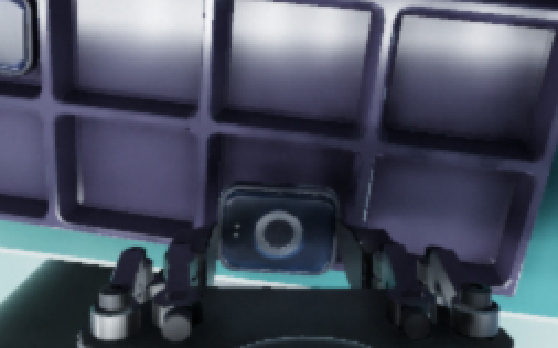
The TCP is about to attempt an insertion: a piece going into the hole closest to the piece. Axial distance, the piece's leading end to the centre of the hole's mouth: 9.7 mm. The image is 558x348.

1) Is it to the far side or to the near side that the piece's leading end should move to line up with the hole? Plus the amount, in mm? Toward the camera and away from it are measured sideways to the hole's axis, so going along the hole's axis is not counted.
near side, 6.9 mm
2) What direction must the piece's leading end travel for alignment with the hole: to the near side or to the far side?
near side
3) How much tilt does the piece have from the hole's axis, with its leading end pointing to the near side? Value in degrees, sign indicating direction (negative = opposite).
-8.5
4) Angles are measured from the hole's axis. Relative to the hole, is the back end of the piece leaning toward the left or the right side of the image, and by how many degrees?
Toward the right side, 7.6 degrees
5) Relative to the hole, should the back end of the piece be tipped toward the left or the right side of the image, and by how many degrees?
Toward the left side, 7.6 degrees
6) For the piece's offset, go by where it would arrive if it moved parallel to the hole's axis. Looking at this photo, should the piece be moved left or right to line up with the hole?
It should be moved left.
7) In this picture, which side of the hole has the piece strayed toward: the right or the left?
It has strayed toward the right.
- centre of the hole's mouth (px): (278, 200)
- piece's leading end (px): (277, 225)
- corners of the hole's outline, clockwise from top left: (207, 130), (364, 150), (346, 266), (201, 244)
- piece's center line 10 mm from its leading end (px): (278, 233)
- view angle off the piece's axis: 20.3°
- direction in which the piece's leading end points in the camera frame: [-0.02, -0.22, 0.98]
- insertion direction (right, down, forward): [0.14, -0.32, 0.94]
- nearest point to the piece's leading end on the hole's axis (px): (275, 209)
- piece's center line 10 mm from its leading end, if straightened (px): (274, 235)
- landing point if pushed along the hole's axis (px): (280, 215)
